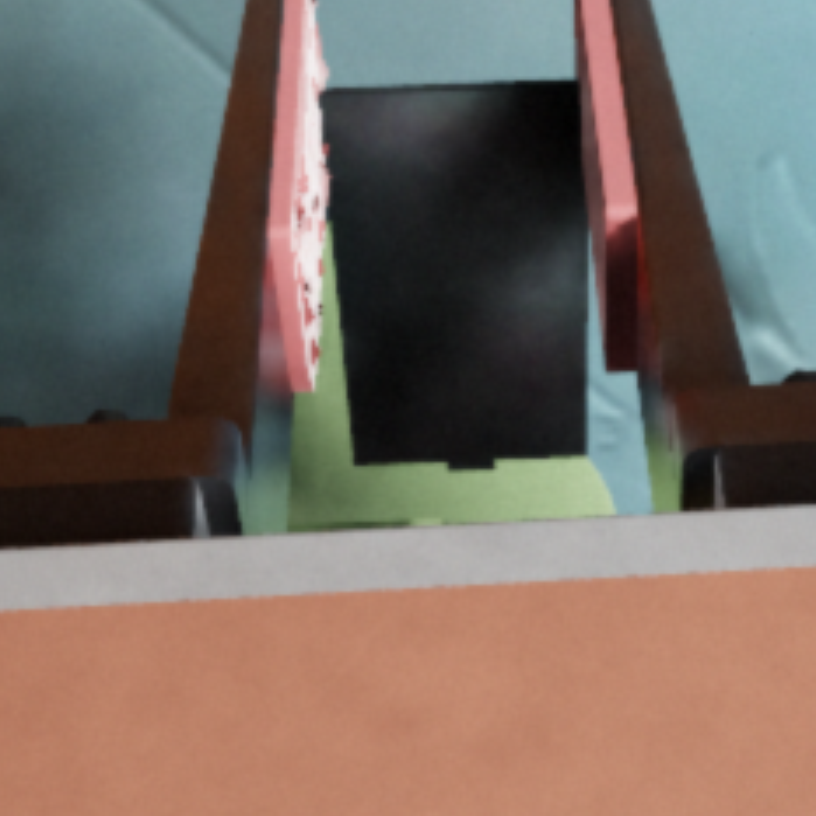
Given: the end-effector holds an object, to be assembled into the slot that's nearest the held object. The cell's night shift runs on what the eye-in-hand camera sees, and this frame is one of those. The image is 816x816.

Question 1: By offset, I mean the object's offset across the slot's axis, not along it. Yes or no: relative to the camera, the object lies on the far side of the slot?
No
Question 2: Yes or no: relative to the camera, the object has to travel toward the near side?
No
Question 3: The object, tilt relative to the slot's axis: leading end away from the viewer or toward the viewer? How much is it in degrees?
3.5 deg away
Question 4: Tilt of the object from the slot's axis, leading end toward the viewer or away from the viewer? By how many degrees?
3.5 deg away
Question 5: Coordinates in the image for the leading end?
[471, 466]
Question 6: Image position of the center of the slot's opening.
[358, 535]
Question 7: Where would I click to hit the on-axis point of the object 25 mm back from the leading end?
[463, 312]
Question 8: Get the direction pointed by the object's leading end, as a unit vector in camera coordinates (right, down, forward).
[0.03, 0.79, 0.61]
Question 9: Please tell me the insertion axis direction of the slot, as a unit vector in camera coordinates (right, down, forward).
[0.03, 0.83, 0.56]
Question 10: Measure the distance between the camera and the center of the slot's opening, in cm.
28.6 cm
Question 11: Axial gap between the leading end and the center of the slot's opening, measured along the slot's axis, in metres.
0.0297 m
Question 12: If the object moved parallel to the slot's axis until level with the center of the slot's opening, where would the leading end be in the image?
[479, 635]
